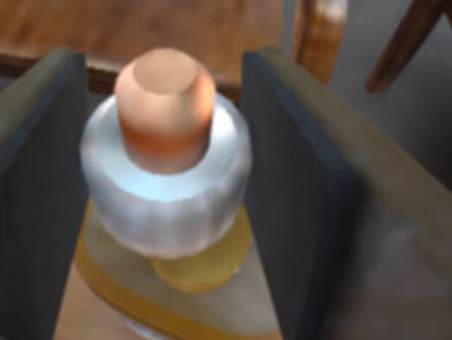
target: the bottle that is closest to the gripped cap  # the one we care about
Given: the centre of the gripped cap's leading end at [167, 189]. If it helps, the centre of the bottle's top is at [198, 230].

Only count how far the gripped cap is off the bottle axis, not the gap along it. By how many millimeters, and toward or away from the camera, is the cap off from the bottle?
4 mm away from the camera.
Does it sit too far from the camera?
Yes.
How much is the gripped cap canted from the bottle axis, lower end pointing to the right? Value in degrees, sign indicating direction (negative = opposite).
1
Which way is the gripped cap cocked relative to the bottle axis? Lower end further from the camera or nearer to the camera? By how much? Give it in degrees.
7° nearer
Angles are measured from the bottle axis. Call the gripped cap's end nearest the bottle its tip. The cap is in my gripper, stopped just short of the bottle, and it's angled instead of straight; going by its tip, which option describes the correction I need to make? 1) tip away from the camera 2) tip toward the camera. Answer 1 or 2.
1
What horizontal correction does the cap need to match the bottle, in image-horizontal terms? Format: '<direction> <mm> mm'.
right 8 mm
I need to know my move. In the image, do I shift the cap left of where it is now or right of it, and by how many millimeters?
Right of it, 8 mm
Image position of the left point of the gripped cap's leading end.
[94, 183]
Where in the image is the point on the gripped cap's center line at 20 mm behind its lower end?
[166, 134]
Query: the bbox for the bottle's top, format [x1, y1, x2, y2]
[145, 182, 251, 283]
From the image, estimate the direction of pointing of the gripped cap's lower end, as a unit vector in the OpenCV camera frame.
[-0.01, 0.63, 0.78]
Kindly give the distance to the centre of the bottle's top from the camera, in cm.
10.9 cm
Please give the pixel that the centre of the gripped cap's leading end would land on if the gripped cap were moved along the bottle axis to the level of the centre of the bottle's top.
[168, 211]
